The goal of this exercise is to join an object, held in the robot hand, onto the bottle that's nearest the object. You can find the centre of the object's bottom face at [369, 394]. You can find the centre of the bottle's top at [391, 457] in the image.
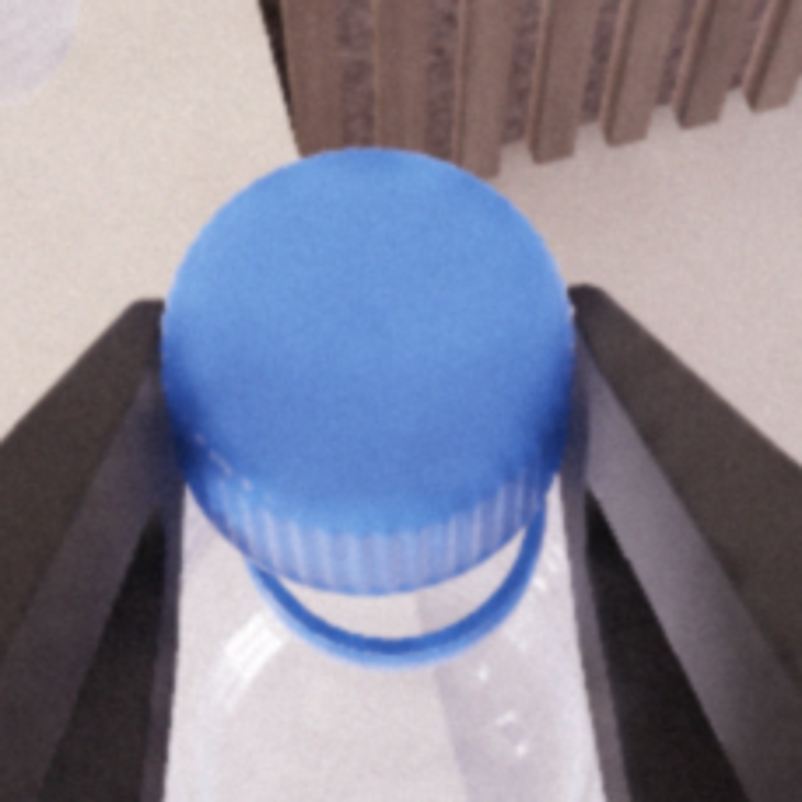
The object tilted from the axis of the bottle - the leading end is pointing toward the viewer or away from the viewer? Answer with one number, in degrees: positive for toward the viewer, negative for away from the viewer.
2
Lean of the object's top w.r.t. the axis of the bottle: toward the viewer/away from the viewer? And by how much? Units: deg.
2° away
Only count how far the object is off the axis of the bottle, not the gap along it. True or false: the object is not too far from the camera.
True
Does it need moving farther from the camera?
Yes.
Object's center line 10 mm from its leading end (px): [367, 338]
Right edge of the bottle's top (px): [536, 457]
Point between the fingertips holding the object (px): [367, 356]
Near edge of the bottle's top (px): [392, 609]
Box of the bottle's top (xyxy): [248, 323, 534, 606]
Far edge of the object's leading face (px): [369, 219]
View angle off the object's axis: 22°
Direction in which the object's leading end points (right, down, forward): [0.02, 0.60, 0.80]
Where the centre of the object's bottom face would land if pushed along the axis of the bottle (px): [371, 492]
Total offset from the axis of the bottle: 3.6 mm
